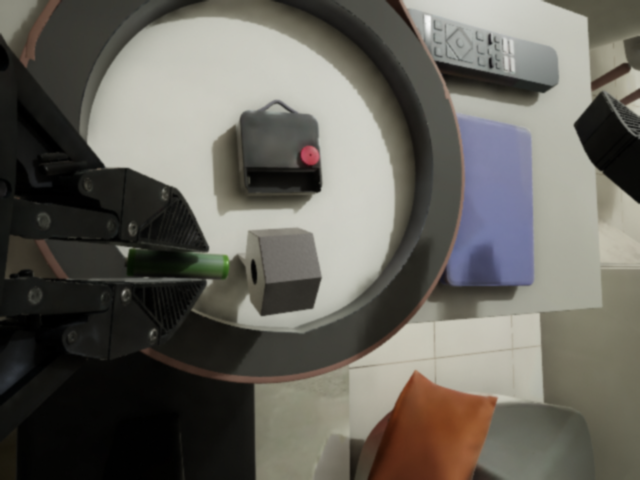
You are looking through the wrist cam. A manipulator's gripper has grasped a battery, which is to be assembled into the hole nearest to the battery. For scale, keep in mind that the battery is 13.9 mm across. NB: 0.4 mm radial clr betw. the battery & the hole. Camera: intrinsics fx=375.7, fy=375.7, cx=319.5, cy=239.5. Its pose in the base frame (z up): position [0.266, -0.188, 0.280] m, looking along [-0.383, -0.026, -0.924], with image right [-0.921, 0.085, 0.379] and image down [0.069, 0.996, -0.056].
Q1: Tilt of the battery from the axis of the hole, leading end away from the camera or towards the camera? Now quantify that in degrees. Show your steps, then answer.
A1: If it were straight, the battery would be seen about 82° from end-on
It's seen about 78° from end-on
Its back end leans 82 - 78 = 4° towards the camera, so its leading end points away from the camera
Answer: away, 4 degrees

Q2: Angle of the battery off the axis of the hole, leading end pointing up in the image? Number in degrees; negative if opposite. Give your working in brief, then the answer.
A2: Leading end at (227,267)
50 mm back along its center line: (125,261)
If it were straight, that would be at (125,277)
The difference has a component of 14.8 px up in the image
At about 2.01 px/mm, that's 14.8 / 2.01 = 7.4 mm
Its back end leans asin(7.4 / 50) = 9° that way, so its leading end points down in the image
Answer: -9

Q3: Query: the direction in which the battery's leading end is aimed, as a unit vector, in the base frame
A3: [-0.99, 0.15, -0.07]

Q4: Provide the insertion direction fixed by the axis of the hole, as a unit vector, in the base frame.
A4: [-1.00, 0.00, 0.00]

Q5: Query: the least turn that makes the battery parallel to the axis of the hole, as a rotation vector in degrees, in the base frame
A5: [0, 4, 9]

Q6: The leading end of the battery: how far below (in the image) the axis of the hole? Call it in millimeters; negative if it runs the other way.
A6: -4.0

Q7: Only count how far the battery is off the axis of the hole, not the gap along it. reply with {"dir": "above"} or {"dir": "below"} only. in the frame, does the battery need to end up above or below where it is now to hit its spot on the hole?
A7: {"dir": "below"}

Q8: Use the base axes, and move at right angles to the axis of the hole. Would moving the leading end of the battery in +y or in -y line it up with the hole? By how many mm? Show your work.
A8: Move down in the image ≈ 4.0 mm, along [0.00, 1.00, 0.03]
Move away from the camera ≈ 0.2 mm, along [0.00, 0.03, -1.00]
y: 4.0 × 1.0 + 0.2 × 0.03 = 4.0 mm
Answer: +y, 4.0 mm

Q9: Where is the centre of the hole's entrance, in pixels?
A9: (253,271)

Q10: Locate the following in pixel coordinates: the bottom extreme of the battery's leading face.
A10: (226,280)

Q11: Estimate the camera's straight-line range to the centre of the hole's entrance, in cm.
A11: 21.7 cm

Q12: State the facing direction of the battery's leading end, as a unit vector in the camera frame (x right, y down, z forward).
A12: [0.90, 0.09, 0.44]

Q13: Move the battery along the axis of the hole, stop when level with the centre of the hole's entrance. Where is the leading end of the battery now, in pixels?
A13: (253,264)

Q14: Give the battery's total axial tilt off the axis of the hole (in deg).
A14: 9 degrees
